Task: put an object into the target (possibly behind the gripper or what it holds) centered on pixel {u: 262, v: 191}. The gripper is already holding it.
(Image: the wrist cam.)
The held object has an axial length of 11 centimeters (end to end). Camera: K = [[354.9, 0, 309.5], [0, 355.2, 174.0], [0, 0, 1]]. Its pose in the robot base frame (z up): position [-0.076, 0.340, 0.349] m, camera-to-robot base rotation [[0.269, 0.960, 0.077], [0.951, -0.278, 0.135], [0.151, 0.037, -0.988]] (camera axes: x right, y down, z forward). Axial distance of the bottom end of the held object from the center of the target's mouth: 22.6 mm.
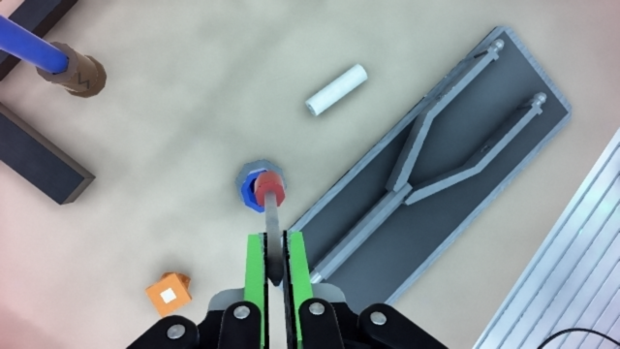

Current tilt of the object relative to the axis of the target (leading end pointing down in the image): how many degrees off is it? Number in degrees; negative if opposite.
-17
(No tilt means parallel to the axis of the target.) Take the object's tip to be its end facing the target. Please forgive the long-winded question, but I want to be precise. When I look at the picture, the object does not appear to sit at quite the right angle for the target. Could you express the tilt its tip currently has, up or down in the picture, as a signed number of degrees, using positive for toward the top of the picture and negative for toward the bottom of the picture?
+17°
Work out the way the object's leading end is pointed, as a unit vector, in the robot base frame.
[-0.28, 0.09, -0.96]
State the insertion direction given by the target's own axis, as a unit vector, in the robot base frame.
[0.00, 0.00, -1.00]
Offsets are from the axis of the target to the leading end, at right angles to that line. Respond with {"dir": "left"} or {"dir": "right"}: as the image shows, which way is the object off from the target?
{"dir": "right"}
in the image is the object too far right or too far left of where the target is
too far right
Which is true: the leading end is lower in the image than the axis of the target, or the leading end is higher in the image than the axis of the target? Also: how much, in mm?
7.2 mm higher
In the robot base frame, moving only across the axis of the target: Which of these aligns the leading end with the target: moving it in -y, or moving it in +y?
-y
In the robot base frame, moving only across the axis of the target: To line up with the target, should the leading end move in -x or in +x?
+x
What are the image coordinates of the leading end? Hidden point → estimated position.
[269, 183]
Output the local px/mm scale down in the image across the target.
1.3
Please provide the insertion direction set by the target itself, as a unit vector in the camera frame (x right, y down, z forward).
[-0.15, -0.04, 0.99]
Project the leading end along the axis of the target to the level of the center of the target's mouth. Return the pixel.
[268, 181]
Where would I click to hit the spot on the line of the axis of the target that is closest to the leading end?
[263, 194]
